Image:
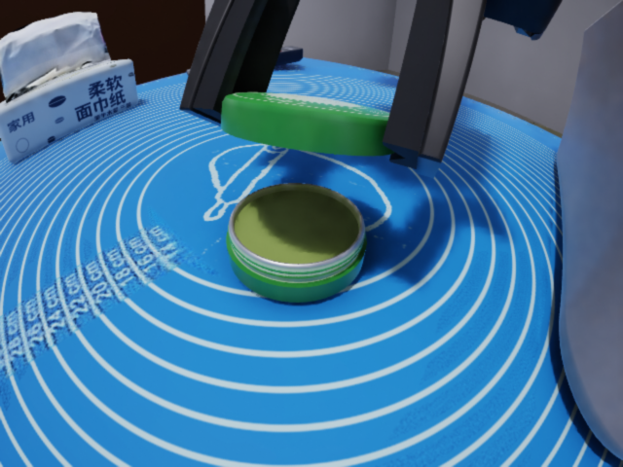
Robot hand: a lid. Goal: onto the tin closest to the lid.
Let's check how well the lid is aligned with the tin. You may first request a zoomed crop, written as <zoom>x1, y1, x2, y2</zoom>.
<zoom>190, 30, 440, 280</zoom>
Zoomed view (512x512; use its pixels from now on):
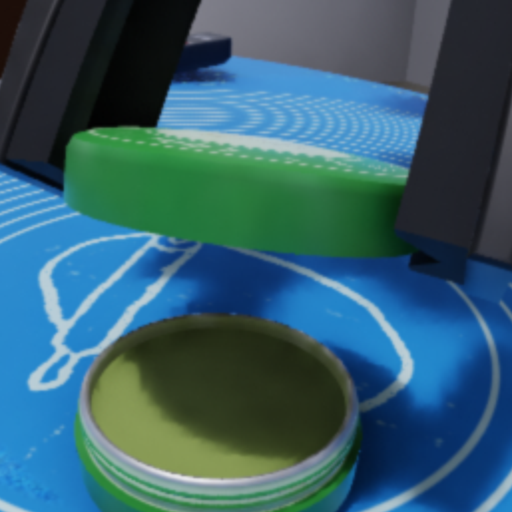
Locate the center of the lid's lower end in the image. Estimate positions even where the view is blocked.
(244, 209)
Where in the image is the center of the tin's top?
(219, 382)
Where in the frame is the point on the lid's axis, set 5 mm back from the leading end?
(250, 171)
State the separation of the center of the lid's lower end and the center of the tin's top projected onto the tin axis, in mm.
25.3 mm
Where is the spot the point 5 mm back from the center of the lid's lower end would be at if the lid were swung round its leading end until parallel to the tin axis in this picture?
(246, 172)
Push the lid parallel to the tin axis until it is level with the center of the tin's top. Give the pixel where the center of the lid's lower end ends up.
(236, 367)
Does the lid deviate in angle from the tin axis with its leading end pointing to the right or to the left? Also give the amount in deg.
left, 5°
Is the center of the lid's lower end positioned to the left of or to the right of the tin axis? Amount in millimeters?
right, 2.5 mm
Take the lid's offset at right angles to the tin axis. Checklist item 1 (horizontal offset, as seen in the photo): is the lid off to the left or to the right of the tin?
Right
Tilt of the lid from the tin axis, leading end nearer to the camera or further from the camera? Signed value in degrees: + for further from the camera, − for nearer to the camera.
-11
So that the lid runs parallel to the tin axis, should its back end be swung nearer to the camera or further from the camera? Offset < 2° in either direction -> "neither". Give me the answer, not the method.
nearer
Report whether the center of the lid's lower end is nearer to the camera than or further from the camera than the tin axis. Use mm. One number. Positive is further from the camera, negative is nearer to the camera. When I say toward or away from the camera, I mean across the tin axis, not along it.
3.9
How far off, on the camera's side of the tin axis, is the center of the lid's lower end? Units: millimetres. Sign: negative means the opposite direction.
-3.9
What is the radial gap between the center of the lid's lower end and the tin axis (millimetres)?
4.7 mm
